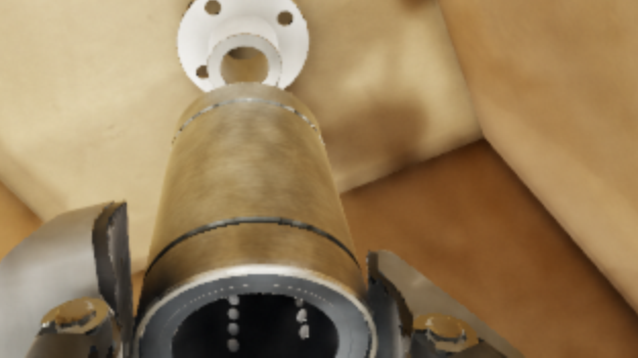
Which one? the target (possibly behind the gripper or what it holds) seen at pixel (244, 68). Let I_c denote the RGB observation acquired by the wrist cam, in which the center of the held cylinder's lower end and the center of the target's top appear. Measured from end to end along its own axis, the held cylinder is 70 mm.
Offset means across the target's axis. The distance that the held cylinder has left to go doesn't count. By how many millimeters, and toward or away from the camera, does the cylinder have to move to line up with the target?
17.8 mm toward the camera.
